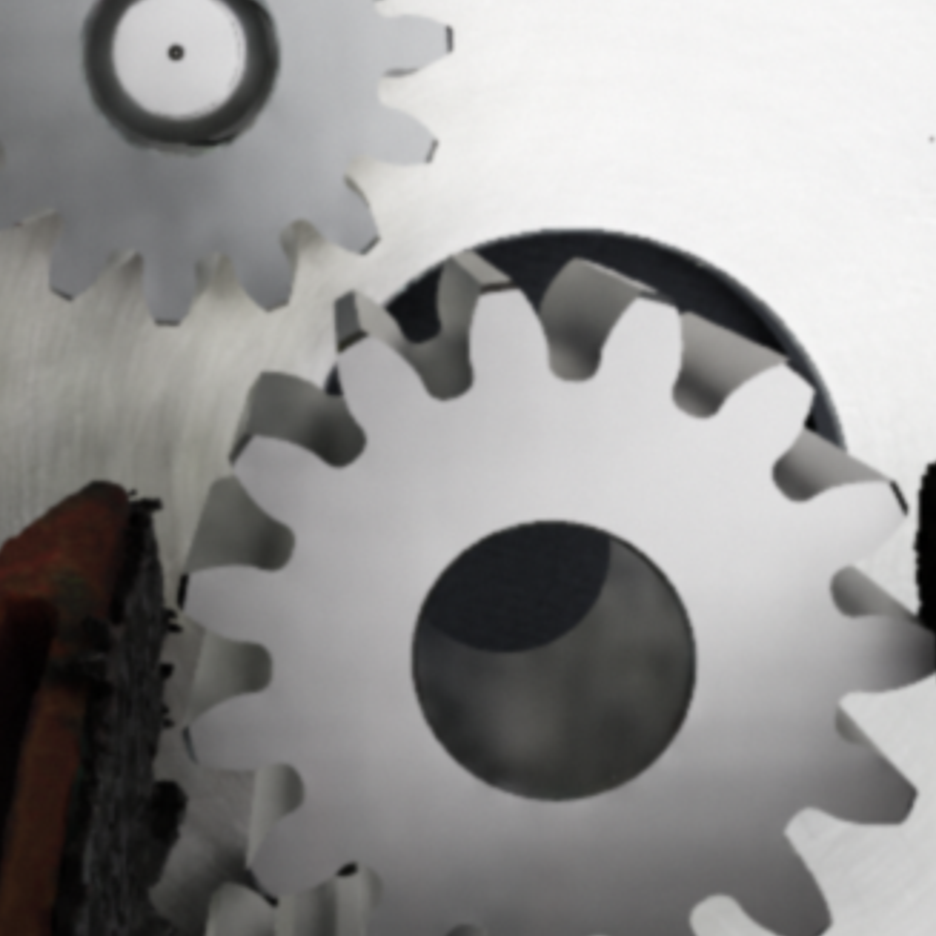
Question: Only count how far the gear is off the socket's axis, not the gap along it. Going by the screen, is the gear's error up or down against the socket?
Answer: The error is up on the screen.
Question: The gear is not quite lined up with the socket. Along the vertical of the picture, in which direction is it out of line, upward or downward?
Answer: Upward
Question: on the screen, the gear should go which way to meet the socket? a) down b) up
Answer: a
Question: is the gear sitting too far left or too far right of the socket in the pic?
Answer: too far left
